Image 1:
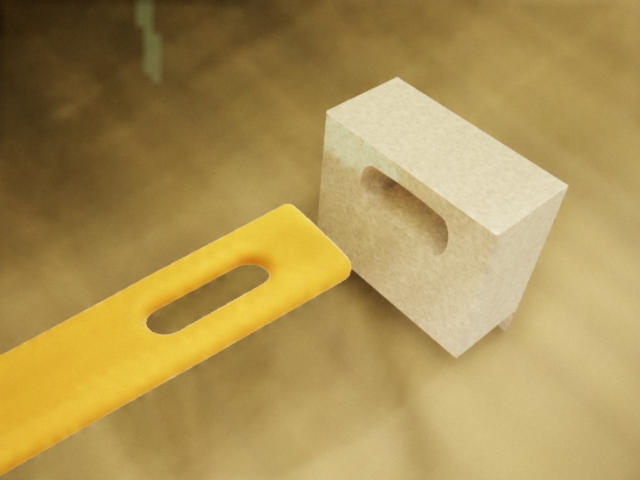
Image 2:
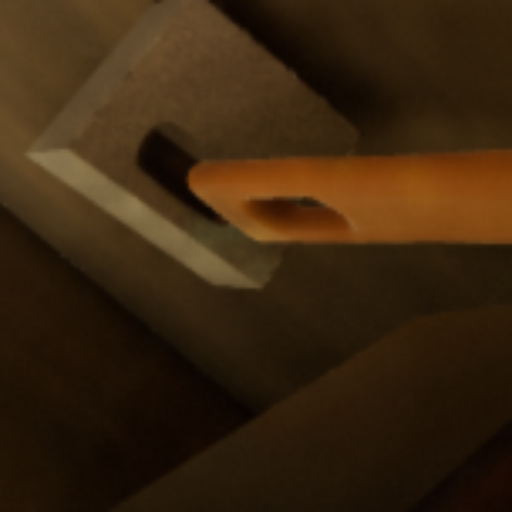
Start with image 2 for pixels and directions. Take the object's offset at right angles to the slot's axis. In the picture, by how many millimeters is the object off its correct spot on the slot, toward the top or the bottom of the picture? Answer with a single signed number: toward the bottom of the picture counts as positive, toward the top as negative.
+6 mm
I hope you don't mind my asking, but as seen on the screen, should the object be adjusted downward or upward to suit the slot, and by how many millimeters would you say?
Upward, 6 mm
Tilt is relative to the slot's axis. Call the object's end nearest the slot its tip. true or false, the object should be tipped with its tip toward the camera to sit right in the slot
false
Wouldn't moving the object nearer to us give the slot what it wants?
No
